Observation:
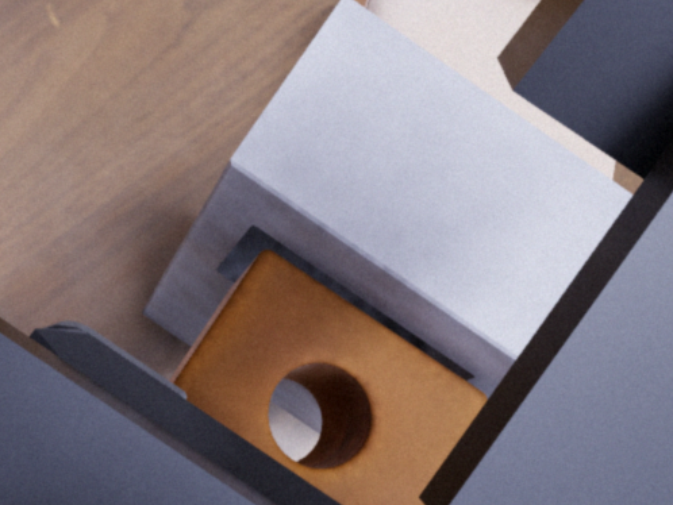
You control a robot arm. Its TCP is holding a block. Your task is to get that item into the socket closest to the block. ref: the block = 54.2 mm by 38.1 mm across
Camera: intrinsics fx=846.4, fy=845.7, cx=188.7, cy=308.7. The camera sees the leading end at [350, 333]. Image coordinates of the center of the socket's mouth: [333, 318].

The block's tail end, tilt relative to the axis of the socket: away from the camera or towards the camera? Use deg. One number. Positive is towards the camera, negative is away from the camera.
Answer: -3
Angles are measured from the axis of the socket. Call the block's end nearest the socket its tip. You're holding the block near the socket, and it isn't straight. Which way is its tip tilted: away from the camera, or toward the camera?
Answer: toward
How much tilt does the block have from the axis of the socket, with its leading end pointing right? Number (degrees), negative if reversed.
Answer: 1
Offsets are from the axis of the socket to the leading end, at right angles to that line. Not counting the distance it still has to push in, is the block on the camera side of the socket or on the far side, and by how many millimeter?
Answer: On the camera side, 2.4 mm.
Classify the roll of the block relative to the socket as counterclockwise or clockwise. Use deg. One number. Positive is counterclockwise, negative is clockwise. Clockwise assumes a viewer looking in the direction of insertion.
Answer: 2
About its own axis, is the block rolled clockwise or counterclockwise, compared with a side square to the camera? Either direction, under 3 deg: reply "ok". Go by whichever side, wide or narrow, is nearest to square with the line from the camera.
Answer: Clockwise
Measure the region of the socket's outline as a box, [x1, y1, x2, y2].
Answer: [215, 224, 476, 395]
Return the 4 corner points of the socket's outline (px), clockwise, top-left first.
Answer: [252, 224], [476, 377], [398, 395], [215, 270]
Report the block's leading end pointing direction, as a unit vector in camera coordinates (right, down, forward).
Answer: [0.55, -0.81, 0.19]
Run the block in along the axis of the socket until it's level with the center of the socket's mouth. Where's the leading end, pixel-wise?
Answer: [354, 327]
